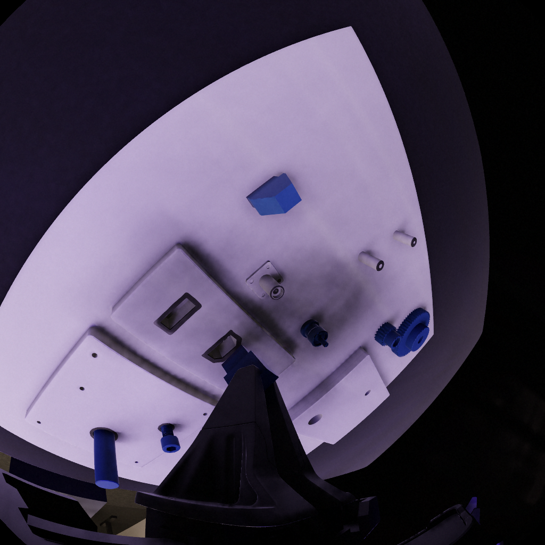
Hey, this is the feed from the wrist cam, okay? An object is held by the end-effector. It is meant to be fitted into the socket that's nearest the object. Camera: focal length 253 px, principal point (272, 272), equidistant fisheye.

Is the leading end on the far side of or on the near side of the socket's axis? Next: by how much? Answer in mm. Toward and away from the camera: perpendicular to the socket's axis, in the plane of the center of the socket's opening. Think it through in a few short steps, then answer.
Leading end at (235, 357), socket at (224, 348)
Gap along the axis ≈ 8.5 mm
Pushed straight in, it lands at (230, 348)
Its miss has a component of 2.9 px to the far side
Scale that way ≈ 1.23 px/mm
Offset = 2.9 / 1.23 = 2.4 mm
=> 2.4 mm to the far side

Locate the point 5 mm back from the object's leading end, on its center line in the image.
(239, 362)

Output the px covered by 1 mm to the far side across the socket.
1.2

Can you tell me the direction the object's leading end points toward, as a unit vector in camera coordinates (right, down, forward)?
[-0.52, -0.31, 0.80]

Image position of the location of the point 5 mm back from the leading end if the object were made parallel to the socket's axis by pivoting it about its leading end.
(238, 363)
